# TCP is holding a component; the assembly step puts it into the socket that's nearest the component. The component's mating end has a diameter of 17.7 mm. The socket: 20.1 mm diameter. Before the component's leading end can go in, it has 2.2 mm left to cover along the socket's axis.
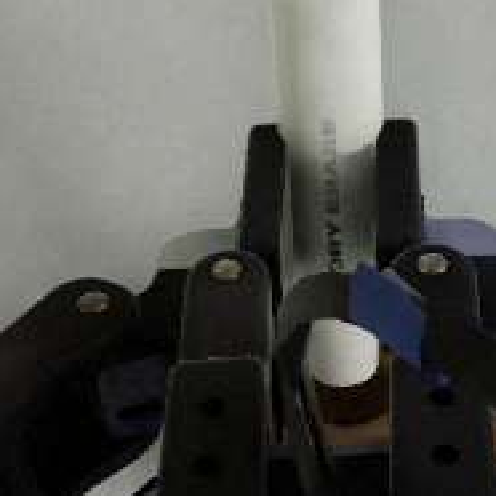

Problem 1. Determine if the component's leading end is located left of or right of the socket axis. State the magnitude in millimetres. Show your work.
Leading end at [343, 368], socket at [346, 388]
Gap along the axis ≈ 2.2 mm
Pushed straight in, it lands at [343, 377]
Its miss has a component of 2.5 px left
Scale that way ≈ 5.22 px/mm
Offset = 2.5 / 5.22 = 0.5 mm
Answer: 0.5 mm left

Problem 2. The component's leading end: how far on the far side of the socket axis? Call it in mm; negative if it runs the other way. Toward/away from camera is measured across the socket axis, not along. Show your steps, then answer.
Leading end at [343, 368], socket at [346, 388]
Gap along the axis ≈ 2.2 mm
Pushed straight in, it lands at [343, 377]
Its miss has a component of 11.9 px farther from the camera
Scale that way ≈ 3.51 px/mm
Offset = 11.9 / 3.51 = 3.4 mm
Answer: +3.4

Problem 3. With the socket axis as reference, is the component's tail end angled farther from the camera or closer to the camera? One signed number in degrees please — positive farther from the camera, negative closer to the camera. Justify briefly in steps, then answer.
If it were straight, the component would be seen about 49° from end-on
It's seen about 55° from end-on
Its tail end leans 55 - 49 = 6° farther from the camera, so its leading end points closer to the camera
Answer: +6

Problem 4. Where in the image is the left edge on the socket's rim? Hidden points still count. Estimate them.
[293, 391]

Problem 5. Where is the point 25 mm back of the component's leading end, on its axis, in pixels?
[337, 254]

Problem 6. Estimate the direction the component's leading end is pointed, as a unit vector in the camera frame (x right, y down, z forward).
[0.05, 0.88, 0.47]
